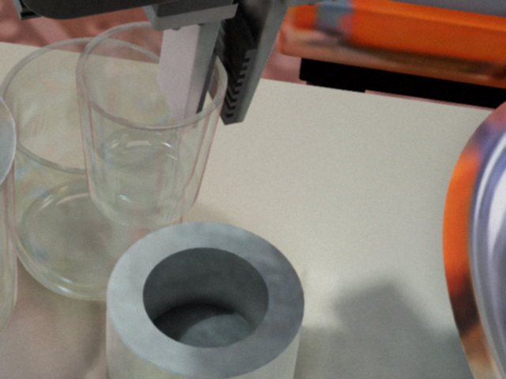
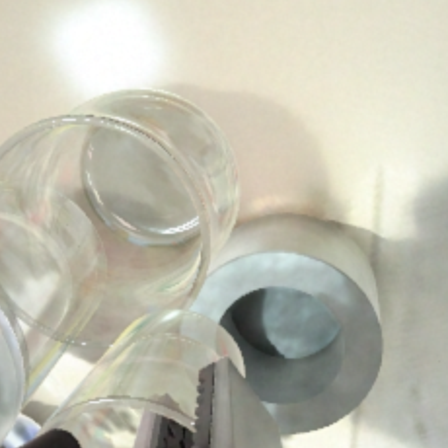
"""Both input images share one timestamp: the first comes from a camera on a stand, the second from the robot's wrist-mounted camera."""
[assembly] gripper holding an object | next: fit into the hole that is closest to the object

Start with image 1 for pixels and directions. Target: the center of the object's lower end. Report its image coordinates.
(143, 187)

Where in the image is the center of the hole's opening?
(205, 296)

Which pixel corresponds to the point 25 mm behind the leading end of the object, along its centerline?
(147, 138)

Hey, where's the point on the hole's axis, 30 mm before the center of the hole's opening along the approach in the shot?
(210, 243)

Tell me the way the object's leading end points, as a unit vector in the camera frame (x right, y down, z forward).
[-0.10, 0.65, 0.75]

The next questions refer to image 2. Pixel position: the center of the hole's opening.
(279, 347)

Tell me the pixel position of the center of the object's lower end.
(179, 366)

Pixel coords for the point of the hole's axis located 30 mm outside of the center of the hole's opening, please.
(270, 393)

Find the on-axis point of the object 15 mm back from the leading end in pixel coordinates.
(169, 394)

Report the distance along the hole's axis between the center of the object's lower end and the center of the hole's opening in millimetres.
39.2 mm

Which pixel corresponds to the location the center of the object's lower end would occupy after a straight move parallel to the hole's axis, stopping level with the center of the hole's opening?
(204, 310)

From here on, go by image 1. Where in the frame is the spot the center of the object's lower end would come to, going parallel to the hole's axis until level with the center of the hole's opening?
(140, 258)

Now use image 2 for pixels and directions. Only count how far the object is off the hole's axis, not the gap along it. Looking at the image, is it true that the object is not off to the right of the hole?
Yes

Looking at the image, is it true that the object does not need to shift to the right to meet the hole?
No

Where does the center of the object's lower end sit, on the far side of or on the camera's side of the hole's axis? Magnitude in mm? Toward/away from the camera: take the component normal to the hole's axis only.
5.1 mm to the camera's side

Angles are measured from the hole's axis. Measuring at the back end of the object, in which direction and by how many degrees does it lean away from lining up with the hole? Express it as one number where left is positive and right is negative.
-2°

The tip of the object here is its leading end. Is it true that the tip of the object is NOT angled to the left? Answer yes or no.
no
